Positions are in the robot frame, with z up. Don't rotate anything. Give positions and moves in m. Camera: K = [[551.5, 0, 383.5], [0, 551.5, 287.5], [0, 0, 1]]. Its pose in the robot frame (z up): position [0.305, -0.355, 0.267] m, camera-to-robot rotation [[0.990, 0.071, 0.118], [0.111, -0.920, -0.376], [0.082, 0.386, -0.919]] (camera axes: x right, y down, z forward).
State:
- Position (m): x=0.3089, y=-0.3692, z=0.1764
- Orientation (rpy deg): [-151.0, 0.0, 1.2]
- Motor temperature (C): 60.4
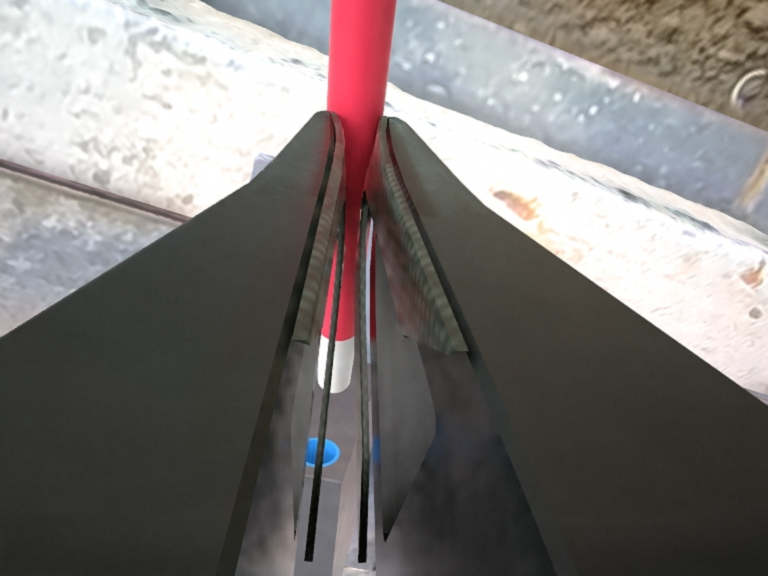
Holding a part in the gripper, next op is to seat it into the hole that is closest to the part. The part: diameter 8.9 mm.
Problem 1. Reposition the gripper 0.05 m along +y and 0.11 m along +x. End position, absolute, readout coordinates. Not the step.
x=0.4189, y=-0.3192, z=0.1764

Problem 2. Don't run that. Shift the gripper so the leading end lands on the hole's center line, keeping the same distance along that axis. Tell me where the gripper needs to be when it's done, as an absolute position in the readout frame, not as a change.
x=0.3064, y=-0.3692, z=0.1737
